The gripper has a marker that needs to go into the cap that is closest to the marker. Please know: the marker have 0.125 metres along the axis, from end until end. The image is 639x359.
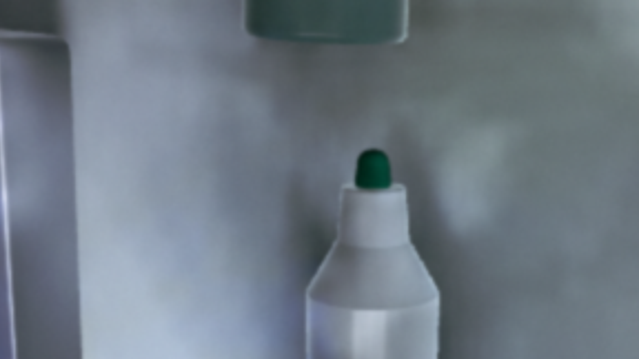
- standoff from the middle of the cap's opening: 12 mm

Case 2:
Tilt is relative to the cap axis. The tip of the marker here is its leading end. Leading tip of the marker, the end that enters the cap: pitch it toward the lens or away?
Toward the lens

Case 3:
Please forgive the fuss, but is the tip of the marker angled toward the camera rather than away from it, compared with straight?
No
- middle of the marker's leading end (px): (373, 149)
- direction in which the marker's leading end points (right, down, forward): [0.02, -0.96, -0.29]
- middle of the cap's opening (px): (325, 36)

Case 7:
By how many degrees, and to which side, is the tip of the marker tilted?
2° to the left
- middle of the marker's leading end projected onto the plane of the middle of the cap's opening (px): (377, 39)

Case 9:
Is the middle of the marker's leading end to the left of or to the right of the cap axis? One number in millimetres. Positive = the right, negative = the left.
5

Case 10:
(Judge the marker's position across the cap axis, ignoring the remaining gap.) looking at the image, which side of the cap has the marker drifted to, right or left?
right
